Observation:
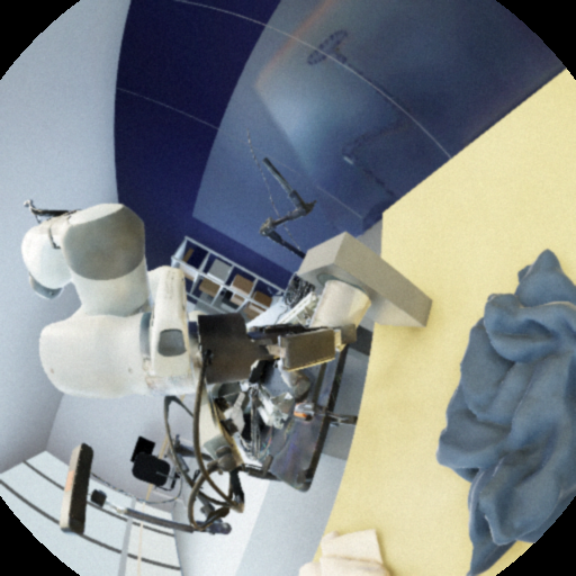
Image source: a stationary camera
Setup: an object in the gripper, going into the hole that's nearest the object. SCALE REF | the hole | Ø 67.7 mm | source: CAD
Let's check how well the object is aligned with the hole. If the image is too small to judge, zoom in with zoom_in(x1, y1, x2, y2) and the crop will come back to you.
zoom_in(270, 230, 390, 350)
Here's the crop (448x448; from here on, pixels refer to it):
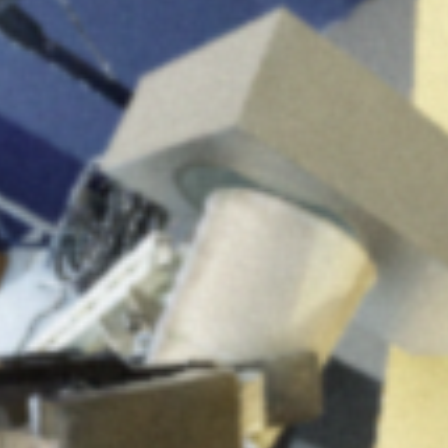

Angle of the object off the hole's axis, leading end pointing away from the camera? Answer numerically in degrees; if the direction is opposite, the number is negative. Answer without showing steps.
3

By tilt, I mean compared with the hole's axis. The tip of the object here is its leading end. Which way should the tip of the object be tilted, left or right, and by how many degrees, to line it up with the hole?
Left, 5 degrees

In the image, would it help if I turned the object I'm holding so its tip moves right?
No

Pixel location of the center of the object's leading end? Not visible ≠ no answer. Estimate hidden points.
(291, 240)

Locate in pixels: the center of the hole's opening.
(270, 215)

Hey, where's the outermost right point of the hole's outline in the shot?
(358, 250)

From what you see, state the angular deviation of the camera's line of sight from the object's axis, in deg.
69°

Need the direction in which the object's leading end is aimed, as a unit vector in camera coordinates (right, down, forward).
[0.49, -0.83, 0.27]

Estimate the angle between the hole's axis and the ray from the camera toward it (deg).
71°

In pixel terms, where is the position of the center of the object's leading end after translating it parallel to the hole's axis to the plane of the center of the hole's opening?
(296, 226)

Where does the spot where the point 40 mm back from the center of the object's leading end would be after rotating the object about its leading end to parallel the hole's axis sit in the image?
(249, 345)

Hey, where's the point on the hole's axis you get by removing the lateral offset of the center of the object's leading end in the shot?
(264, 229)
